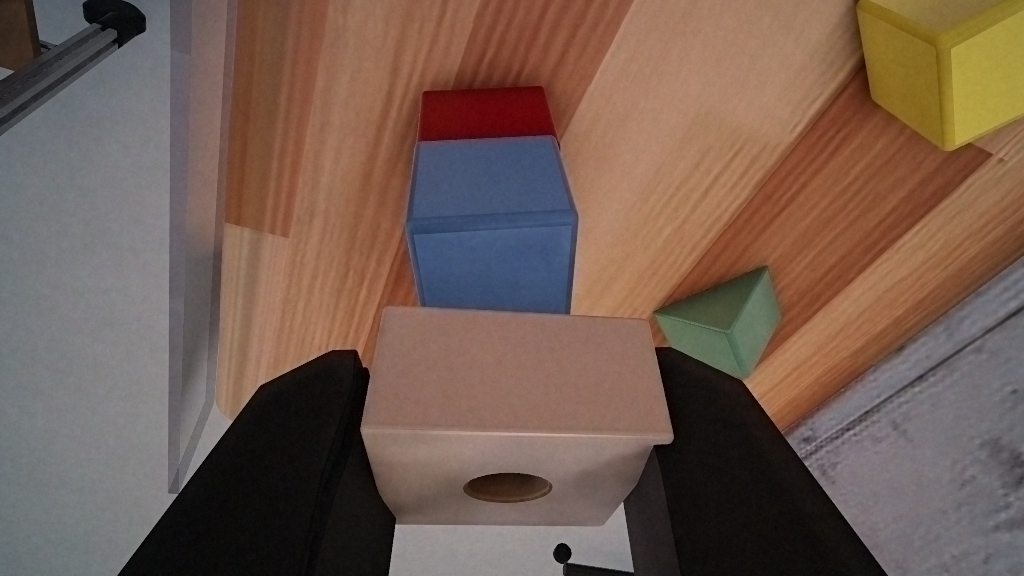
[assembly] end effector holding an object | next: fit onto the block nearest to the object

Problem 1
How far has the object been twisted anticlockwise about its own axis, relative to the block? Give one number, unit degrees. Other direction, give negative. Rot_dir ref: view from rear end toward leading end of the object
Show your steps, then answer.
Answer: Across its leading end, its midline runs from (392, 373) to (616, 381)
Matched to the block, that would run from (393, 379) to (619, 375)
So it's rolled about 6° clockwise
Answer: -6
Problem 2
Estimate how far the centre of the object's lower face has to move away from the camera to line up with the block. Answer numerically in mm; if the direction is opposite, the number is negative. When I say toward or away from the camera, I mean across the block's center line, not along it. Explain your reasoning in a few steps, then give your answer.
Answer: Leading end at (506, 377), block at (498, 347)
Gap along the axis ≈ 24.1 mm
Pushed straight on, it lands at (496, 258)
Its miss has a component of 88.3 px nearer to the camera
Scale that way ≈ 3.98 px/mm
Offset = 88.3 / 3.98 = 22.2 mm
Answer: +22.2
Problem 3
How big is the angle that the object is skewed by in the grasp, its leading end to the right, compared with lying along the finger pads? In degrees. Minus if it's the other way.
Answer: -1
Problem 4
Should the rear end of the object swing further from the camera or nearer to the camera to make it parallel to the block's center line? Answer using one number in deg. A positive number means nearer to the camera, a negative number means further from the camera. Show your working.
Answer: If it were straight, the object would be seen about 53° from end-on
It's seen about 60° from end-on
Its rear end leans 60 - 53 = 7° further from the camera, so its leading end points nearer to the camera
Answer: +7
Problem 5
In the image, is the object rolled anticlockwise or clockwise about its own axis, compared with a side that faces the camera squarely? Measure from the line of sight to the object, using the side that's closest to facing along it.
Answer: clockwise
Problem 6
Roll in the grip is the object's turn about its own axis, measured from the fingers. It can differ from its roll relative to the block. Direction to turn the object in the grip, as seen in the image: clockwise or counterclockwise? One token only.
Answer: counterclockwise
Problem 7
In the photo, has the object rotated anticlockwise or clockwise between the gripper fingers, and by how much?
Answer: It has rotated 8° clockwise between the fingers.
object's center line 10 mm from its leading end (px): (507, 452)
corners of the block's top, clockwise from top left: (402, 225), (581, 215), (562, 426), (443, 436)
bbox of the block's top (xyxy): [402, 215, 581, 436]
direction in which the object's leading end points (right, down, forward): [-0.02, -0.77, 0.63]
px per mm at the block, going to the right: 5.2
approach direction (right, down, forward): [-0.08, -0.68, 0.73]
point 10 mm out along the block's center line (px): (502, 390)
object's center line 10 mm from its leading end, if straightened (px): (512, 447)
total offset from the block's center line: 22.2 mm
